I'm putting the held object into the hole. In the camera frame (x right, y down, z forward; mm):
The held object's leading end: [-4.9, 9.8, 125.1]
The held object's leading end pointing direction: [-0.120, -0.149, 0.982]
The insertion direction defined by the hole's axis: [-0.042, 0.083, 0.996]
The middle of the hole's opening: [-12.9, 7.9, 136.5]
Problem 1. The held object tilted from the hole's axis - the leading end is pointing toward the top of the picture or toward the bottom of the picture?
Up
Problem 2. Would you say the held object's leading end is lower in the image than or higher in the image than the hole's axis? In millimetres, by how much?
Lower, 2.9 mm
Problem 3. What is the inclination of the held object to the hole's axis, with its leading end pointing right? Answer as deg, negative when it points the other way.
-5
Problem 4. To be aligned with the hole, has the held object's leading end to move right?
No
